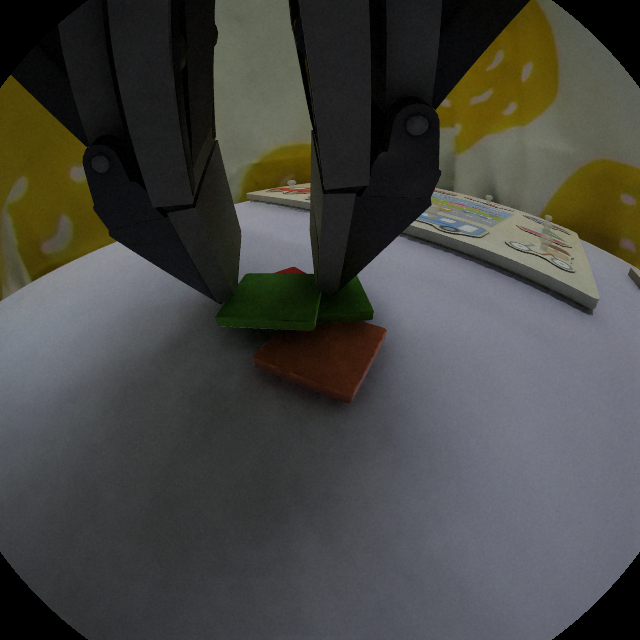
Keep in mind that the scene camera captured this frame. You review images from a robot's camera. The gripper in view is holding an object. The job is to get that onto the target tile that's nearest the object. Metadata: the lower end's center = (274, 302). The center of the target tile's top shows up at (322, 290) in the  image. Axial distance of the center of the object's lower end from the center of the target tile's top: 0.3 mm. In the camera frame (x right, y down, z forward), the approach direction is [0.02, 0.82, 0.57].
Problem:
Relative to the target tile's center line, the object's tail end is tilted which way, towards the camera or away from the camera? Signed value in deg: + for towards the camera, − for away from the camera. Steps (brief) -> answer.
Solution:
If it were straight, the object would be seen about 59° from end-on
It's seen about 59° from end-on
Its tail end leans 59 - 59 = 0°
=> 0
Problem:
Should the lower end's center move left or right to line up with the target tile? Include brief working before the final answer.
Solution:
Lower end at (274, 302), target tile at (322, 290)
Gap along the axis ≈ 0.3 mm
Pushed straight on, it lands at (274, 302)
Its miss has a component of 48.6 px left
Scale that way ≈ 3.42 px/mm
Offset = 48.6 / 3.42 = 14.2 mm
=> right
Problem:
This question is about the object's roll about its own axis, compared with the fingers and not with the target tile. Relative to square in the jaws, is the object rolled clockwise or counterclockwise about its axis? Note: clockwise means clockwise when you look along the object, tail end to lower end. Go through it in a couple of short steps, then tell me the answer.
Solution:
Across its lower end, its midline runs from (233, 301) to (319, 303)
Square in the fingers, that would run from (230, 305) to (319, 298)
So it's rolled about 11° clockwise
=> clockwise
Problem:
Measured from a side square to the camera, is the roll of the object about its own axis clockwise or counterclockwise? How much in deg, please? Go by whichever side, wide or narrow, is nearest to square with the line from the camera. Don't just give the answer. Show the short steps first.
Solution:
Across its lower end, its midline runs from (233, 301) to (319, 303)
Square to the camera, that would run from (230, 308) to (319, 296)
So it's rolled about 17° clockwise
=> 17° clockwise
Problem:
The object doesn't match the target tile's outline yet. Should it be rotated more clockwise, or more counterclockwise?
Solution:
It should be rotated more counterclockwise.
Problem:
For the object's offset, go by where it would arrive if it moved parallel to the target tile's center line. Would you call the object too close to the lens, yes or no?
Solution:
Yes
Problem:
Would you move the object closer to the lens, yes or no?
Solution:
No
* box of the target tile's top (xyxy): [278, 271, 375, 317]
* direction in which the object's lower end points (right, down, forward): [0.02, 0.82, 0.58]
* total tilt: 0°
